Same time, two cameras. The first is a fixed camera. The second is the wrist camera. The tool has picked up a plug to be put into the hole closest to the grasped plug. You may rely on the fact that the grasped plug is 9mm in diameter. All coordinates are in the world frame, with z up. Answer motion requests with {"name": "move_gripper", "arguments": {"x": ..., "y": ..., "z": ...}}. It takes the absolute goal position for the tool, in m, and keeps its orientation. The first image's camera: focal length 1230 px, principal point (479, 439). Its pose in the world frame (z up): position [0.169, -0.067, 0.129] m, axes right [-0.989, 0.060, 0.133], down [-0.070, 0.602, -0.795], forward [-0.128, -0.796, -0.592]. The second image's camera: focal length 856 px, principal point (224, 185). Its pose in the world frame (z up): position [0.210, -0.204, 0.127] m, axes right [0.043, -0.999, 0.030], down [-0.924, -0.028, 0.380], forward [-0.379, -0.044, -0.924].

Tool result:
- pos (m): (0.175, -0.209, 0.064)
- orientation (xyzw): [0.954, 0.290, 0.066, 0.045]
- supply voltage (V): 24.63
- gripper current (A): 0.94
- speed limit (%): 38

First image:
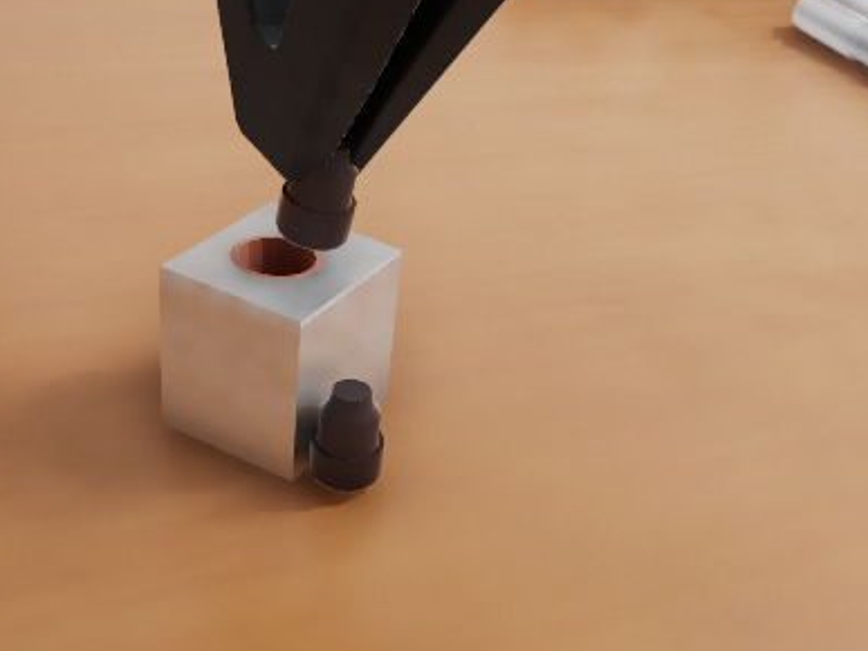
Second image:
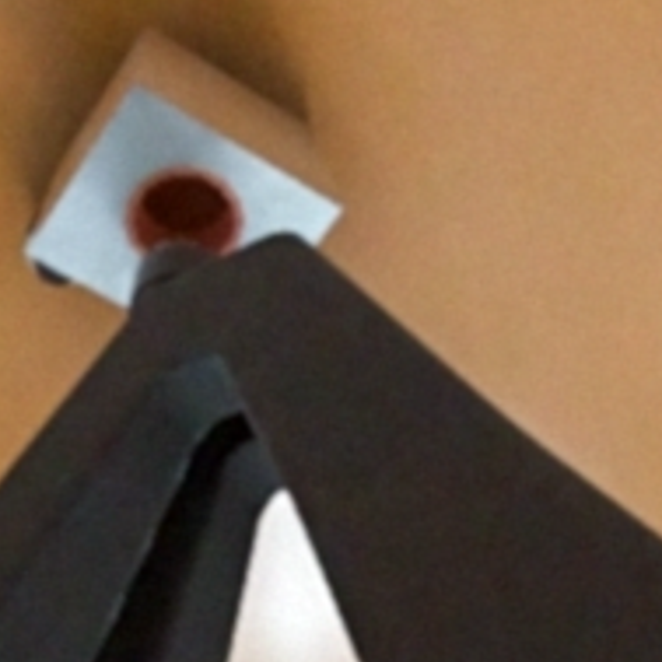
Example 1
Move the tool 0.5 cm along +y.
{"name": "move_gripper", "arguments": {"x": 0.175, "y": -0.204, "z": 0.064}}
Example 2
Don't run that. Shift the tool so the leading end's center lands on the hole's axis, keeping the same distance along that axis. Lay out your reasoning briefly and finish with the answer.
Now at (0.175, -0.209, 0.064)
Move by (0.004, 0.000, 0.000)
x: 0.175 + 0.004 = 0.179
y: -0.209 + 0.000 = -0.209
z: 0.064 + 0.000 = 0.064
So: {"name": "move_gripper", "arguments": {"x": 0.179, "y": -0.209, "z": 0.064}}
